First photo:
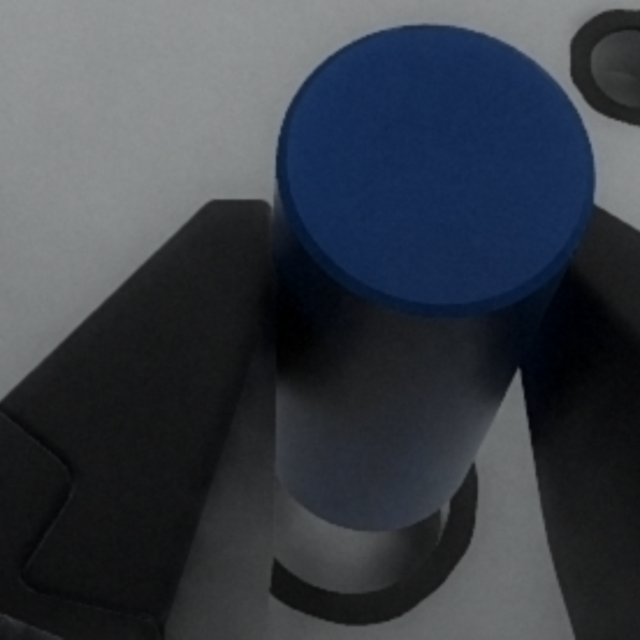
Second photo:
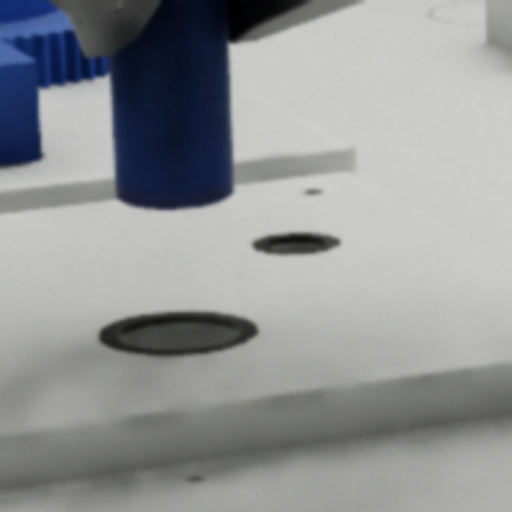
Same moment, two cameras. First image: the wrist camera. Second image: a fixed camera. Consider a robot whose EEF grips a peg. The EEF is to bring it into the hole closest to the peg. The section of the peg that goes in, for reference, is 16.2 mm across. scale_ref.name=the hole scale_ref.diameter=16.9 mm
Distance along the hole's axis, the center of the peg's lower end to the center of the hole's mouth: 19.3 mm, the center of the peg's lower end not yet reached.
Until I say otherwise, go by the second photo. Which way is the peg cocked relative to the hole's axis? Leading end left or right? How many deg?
0°
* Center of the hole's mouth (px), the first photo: x=349, y=488
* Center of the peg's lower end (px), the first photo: x=368, y=423
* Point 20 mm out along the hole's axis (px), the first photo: x=363, y=423
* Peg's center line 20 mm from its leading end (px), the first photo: x=389, y=340
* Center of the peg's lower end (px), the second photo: x=175, y=195
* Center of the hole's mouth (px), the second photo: x=179, y=333
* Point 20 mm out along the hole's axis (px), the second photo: x=172, y=191
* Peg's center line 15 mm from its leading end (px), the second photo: x=170, y=88
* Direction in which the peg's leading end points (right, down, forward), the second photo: [0.03, 0.96, 0.28]
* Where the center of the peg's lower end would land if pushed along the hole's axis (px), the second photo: x=181, y=332
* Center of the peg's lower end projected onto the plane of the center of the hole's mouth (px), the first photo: x=354, y=485
